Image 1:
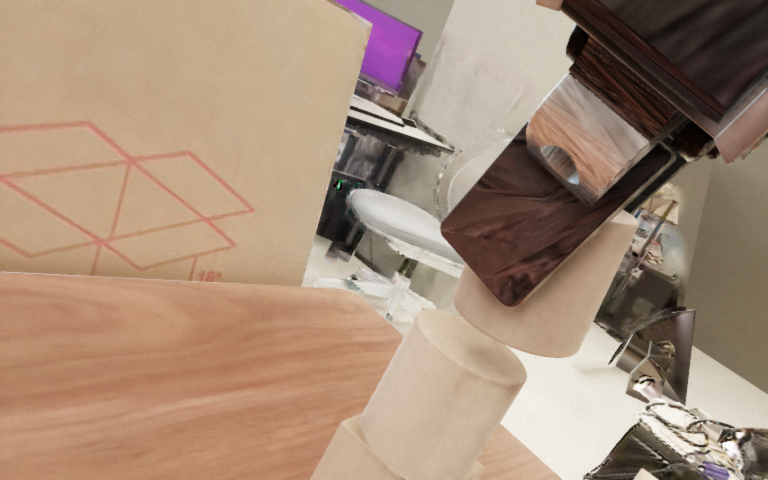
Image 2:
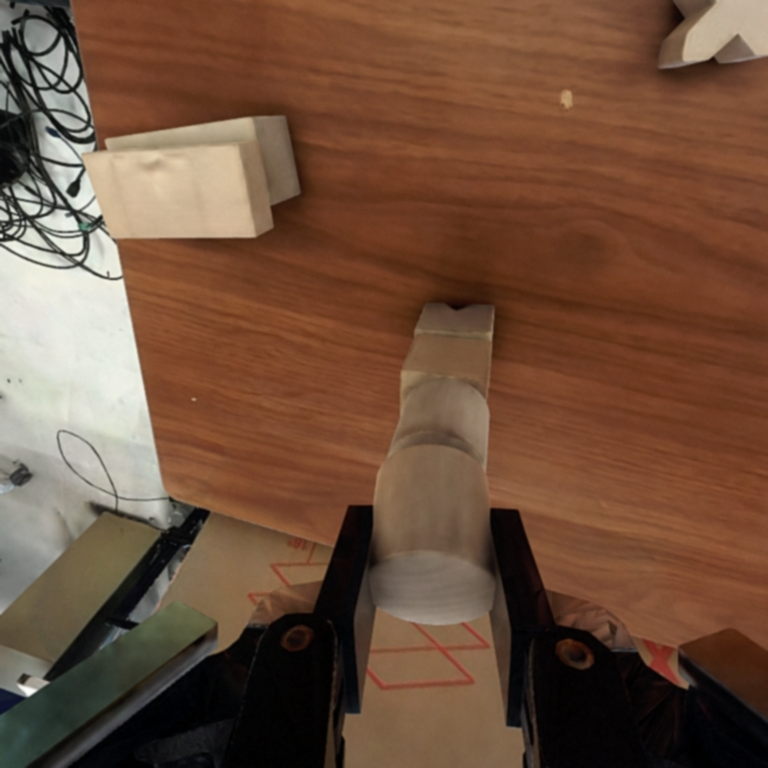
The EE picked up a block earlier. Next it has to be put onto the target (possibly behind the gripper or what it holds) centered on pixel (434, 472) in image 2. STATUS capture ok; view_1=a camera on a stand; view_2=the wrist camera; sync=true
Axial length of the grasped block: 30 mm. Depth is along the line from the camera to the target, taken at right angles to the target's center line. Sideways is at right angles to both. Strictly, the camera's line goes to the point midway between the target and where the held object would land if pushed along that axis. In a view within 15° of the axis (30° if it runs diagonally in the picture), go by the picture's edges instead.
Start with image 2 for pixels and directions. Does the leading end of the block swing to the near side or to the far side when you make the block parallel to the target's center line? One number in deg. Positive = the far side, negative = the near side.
4.7
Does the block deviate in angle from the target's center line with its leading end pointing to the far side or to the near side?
near side
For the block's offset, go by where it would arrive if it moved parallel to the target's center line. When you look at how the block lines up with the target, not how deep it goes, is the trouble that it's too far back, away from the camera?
No
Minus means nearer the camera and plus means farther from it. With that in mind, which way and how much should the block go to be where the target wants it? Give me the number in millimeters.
+6 mm
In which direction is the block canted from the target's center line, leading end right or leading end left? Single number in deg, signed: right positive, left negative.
-9.0
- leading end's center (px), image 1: [514, 320]
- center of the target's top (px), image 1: [472, 342]
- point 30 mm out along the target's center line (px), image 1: [540, 228]
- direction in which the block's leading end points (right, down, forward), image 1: [-0.29, 0.90, 0.32]
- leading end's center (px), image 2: [431, 482]
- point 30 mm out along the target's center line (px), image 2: [415, 559]
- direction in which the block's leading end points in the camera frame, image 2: [0.09, -0.60, 0.80]
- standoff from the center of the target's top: 10 mm
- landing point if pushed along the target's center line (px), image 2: [436, 457]
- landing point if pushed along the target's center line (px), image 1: [491, 358]
